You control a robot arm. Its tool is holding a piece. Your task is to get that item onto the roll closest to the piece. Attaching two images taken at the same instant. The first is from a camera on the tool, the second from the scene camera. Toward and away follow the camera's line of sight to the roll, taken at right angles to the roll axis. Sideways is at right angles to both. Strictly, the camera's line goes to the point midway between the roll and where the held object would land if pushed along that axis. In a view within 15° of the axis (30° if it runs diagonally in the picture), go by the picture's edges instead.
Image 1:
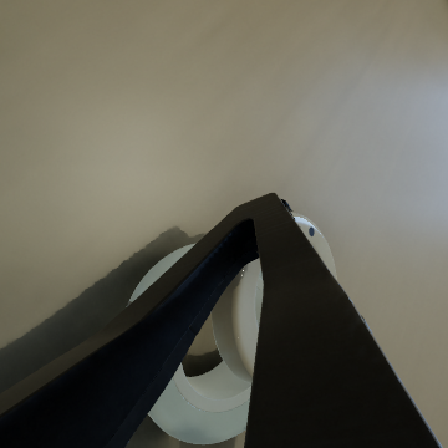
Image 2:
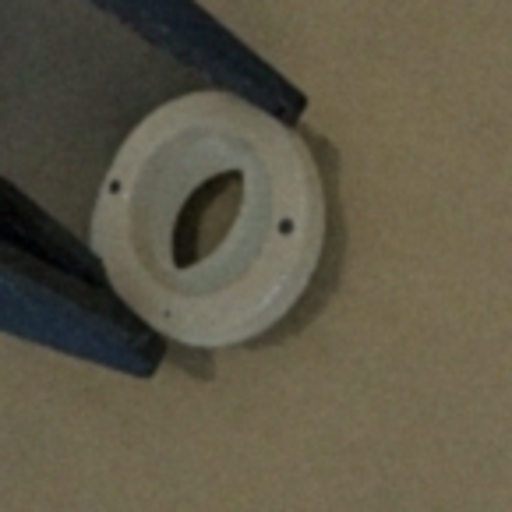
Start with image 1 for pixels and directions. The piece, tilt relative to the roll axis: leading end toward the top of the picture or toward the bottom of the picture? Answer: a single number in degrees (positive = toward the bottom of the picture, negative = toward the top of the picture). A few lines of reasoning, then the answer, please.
Leading end at [269, 292]
10 mm back along its center line: [302, 296]
If it were straight, that would be at [295, 298]
The difference has a component of 3.5 px toward the top of the picture
At about 4.66 px/mm, that's 3.5 / 4.66 = 0.8 mm
Its tail end leans asin(0.8 / 10) = 5° that way, so its leading end points toward the bottom of the picture
Answer: 5

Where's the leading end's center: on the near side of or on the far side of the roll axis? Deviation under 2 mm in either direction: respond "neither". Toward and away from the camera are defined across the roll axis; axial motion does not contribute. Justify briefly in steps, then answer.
Image 1: leading end at [269, 292], roll at [231, 337]
Image 2: leading end at [217, 213], roll at [182, 198]
Let g be the gap along the axis, d the offset away from image 1's camera, and s the offset downward in image 1
s ≈ -11.9 mm
In image 1 it looks 4.9 mm out along the axis: 0.55 g + 0.83 d + 0.09 s = 4.9
In image 2 it looks -6.3 mm out along the axis: 0.63 g - 0.32 d + 0.71 s = -6.3
Solving: g = 5.3 mm, d = 3.7 mm
Answer: far side

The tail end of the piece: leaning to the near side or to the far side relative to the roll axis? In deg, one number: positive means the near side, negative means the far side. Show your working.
Leading end at [269, 292]
10 mm back along its center line: [302, 296]
If it were straight, that would be at [295, 298]
The difference has a component of 6.5 px to the far side
At about 3.34 px/mm, that's 6.5 / 3.34 = 1.9 mm
Its tail end leans asin(1.9 / 10) = 11° that way, so its leading end points to the near side
Answer: -11
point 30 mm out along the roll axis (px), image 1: [318, 374]
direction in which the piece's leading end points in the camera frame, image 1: [-0.76, 0.16, 0.64]
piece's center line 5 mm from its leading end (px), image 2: [203, 208]
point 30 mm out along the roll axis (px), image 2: [84, 128]
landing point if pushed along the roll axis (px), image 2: [231, 223]
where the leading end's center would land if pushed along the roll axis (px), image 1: [258, 290]

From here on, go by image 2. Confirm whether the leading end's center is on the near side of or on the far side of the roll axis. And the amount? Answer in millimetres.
near side, 12.4 mm

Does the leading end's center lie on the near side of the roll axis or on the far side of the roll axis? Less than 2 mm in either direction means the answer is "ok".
near side
